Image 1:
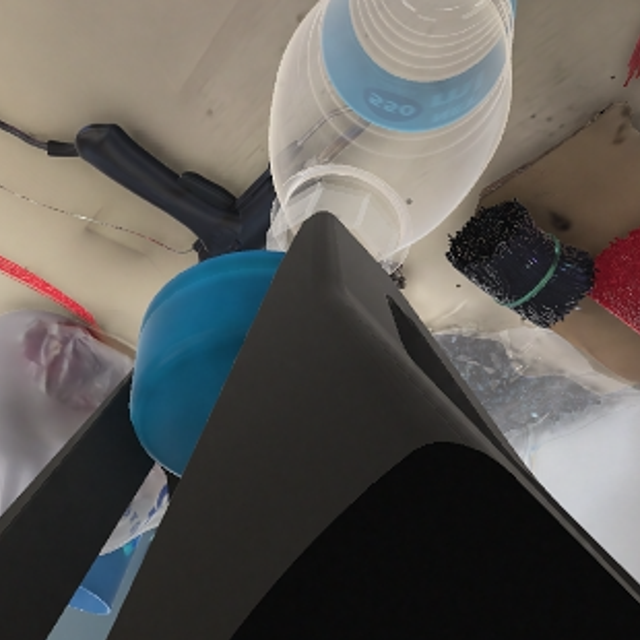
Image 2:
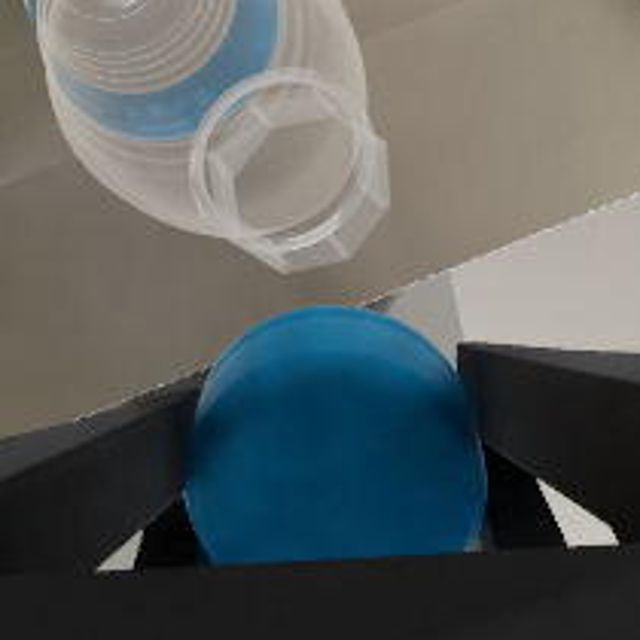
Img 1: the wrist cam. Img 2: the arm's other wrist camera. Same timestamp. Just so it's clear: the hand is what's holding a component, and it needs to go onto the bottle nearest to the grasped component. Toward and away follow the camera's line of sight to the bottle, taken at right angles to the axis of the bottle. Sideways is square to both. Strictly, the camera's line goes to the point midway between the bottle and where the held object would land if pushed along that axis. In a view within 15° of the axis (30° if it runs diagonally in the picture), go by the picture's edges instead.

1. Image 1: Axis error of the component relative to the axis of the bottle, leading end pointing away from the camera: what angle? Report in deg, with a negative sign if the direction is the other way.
+10
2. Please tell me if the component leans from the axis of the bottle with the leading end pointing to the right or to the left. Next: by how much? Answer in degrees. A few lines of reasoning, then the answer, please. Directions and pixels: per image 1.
Leading end at [259, 344]
10 mm back along its center line: [262, 399]
If it were straight, that would be at [234, 400]
The difference has a component of 25.3 px to the right
At about 7.82 px/mm, that's 25.3 / 7.82 = 3.2 mm
Its rear end leans asin(3.2 / 10) = 19° that way, so its leading end points to the left
=> 19° left
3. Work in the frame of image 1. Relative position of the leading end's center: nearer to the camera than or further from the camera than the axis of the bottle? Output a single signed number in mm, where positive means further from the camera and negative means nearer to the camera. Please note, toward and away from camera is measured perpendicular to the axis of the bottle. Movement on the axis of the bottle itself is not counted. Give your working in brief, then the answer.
Image 1: leading end at [259, 344], bottle at [325, 268]
Image 2: leading end at [332, 431], bottle at [309, 192]
Let g be the gap along the axis, d the offset away from image 1's camera, and s the offset to the right in image 1
s ≈ -5.2 mm
In image 1 it looks 13.2 mm out along the axis: 0.68 g + 0.73 d + 0.02 s = 13.2
In image 2 it looks -16.6 mm across the axis (right is positive): 1.0 d - 0.03 s = -16.6
Solving: g = 37.6 mm, d = -16.8 mm
=> -16.8
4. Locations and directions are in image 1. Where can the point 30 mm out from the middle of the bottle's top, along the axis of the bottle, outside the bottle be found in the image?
[281, 380]
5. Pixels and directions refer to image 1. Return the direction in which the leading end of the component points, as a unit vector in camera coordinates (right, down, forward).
[-0.06, -0.68, 0.73]
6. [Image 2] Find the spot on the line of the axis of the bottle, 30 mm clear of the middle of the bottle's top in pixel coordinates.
[388, 283]
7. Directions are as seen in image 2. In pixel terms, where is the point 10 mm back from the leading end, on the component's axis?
[333, 476]
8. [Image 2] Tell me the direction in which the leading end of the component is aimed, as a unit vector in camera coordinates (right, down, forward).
[0.08, -0.27, 0.96]
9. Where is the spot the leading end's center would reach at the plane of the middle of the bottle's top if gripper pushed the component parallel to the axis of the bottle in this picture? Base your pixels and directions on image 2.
[248, 287]
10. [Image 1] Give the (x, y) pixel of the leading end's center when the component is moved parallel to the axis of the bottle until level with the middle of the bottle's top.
[325, 194]
